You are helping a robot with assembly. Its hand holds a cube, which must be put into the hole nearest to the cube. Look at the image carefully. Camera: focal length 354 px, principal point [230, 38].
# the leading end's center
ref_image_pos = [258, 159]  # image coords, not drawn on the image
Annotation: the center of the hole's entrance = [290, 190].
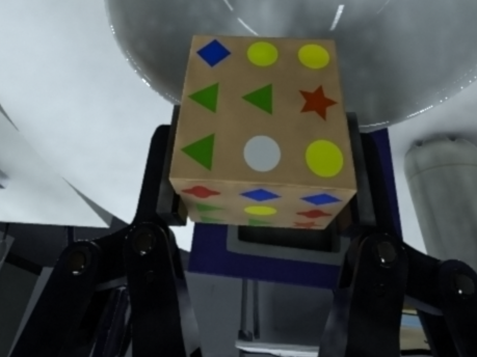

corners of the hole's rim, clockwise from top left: [245, 135], [335, 147], [341, 253], [236, 241]
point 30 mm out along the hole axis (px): [303, 181]
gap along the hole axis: 59.7 mm
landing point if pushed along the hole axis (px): [242, 183]

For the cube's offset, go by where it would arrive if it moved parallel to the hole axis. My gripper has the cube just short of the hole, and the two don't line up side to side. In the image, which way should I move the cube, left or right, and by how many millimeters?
Right, 27.8 mm

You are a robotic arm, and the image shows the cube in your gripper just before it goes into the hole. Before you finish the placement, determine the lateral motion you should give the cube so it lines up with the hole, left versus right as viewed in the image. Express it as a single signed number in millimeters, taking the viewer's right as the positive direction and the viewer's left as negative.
+27.8 mm

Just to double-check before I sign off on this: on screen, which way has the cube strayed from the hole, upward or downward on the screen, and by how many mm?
Upward, 3.4 mm

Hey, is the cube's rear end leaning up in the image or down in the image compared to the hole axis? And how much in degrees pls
7.3° up

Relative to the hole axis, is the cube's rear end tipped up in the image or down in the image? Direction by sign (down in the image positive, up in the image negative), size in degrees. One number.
-7.3

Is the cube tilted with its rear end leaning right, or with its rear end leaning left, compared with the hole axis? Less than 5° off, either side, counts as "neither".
left

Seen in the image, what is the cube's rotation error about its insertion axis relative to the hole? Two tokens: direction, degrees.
anticlockwise 2.6

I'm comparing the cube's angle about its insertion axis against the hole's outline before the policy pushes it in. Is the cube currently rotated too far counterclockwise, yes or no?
Yes.
